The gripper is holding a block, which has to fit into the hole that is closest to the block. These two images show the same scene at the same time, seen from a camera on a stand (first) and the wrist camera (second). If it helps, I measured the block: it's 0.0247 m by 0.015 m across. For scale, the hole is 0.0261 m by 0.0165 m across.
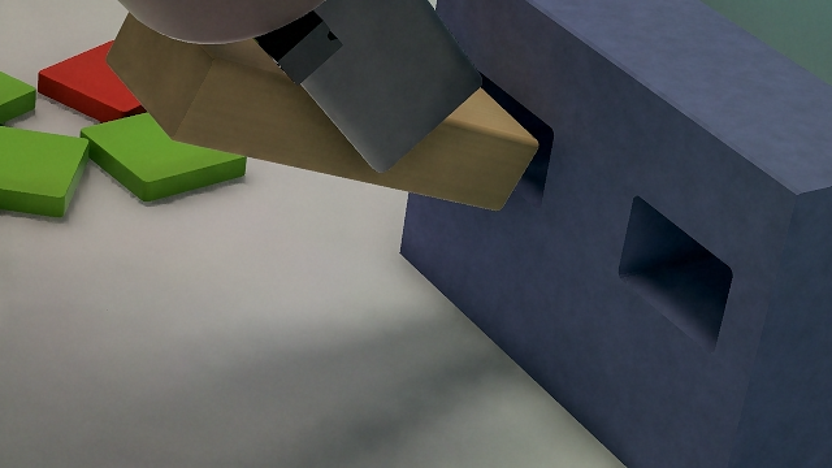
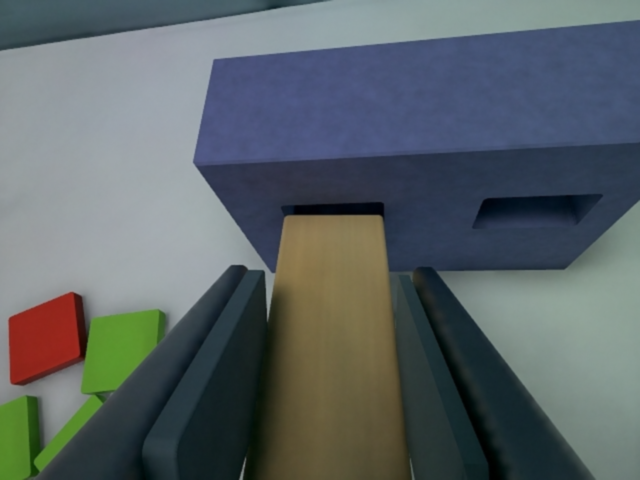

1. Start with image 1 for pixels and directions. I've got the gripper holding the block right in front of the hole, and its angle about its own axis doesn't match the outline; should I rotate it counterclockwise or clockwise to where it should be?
Rotate it 5° counterclockwise.
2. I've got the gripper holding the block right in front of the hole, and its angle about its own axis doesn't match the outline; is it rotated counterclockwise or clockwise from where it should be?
It's rotated 5° clockwise from where it should be.
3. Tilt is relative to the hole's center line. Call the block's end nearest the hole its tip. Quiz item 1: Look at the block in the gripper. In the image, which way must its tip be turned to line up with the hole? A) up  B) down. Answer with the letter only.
A
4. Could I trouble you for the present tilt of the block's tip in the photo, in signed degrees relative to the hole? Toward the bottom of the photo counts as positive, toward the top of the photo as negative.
+17°
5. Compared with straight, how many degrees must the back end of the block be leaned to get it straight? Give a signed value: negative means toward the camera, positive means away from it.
+15°
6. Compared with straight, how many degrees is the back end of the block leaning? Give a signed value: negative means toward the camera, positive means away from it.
-15°
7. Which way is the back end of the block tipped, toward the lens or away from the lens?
Toward the lens
